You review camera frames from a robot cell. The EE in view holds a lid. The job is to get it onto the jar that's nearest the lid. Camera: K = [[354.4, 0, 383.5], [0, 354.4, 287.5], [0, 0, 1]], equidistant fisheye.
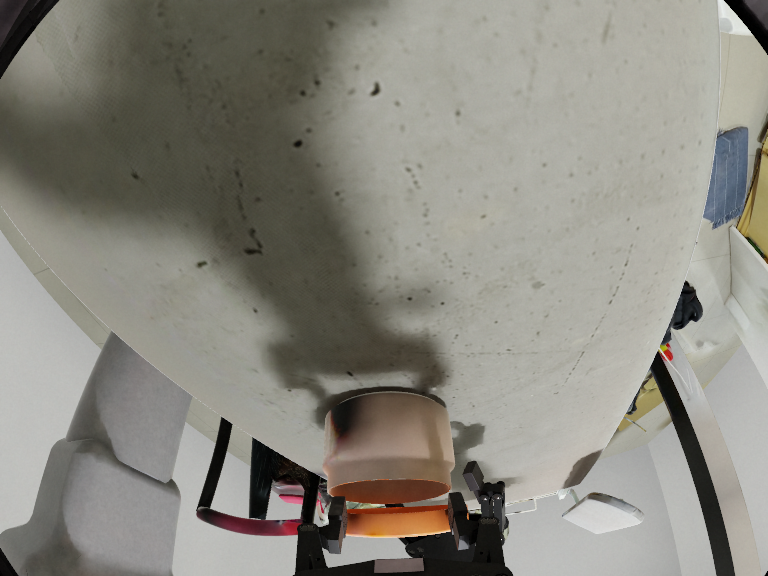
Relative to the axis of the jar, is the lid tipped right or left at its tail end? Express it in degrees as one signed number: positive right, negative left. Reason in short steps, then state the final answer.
Leading end at (398, 509)
10 mm back along its center line: (399, 524)
If it were straight, that would be at (399, 523)
The difference has a component of 0.0 px right
At about 1.54 px/mm, that's 0.0 / 1.54 = 0.0 mm
Its tail end leans asin(0.0 / 10) = 0° that way
Answer: 0
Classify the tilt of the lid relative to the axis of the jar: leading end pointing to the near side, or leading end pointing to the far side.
near side
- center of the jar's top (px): (389, 493)
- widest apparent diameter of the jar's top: 124 px
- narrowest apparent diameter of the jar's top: 25 px
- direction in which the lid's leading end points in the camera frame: [-0.03, -0.84, 0.55]
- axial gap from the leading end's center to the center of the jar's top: 12.0 mm
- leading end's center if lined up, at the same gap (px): (390, 510)
